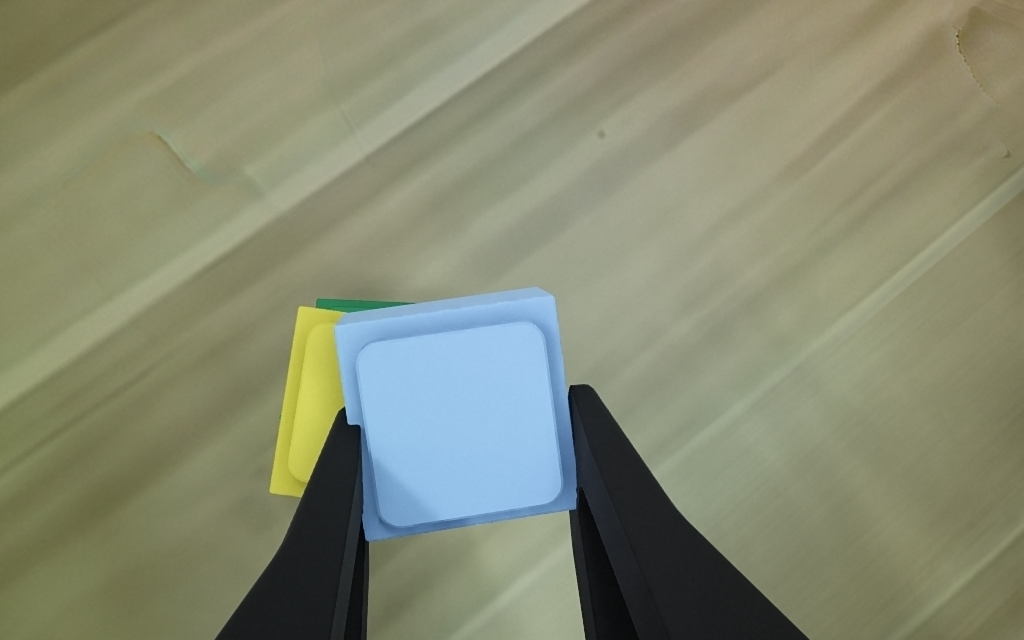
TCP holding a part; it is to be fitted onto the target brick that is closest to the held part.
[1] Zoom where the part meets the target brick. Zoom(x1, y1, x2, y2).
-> zoom(190, 90, 740, 640)
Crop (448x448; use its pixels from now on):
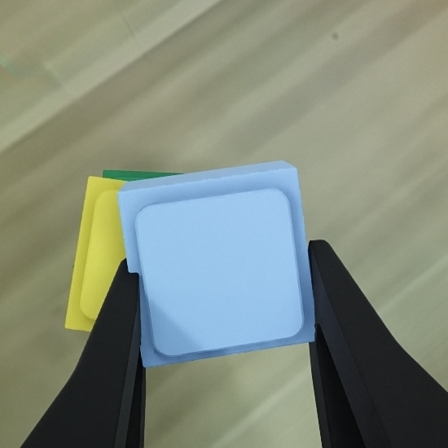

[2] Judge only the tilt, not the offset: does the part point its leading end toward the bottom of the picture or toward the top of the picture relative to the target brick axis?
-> up

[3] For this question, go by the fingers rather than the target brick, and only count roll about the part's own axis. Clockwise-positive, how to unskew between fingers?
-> +6°

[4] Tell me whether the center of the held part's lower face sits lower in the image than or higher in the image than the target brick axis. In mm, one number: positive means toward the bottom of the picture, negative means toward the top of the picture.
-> -1.9

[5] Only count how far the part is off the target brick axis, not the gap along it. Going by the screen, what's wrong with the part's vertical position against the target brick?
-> It's high

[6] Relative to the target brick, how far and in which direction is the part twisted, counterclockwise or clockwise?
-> It's twisted 16° counterclockwise.

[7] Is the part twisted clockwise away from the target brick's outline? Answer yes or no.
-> No
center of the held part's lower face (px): (215, 249)
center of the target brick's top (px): (153, 260)
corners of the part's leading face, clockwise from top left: (123, 181), (284, 159), (304, 315), (147, 339)
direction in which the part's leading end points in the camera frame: [-0.10, -0.10, 0.99]

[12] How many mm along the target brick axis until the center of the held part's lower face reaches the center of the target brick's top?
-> Can't tell exactly from nearly end-on: roughly 0 to 11 mm. A side view would help.
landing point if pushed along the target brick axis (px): (213, 251)
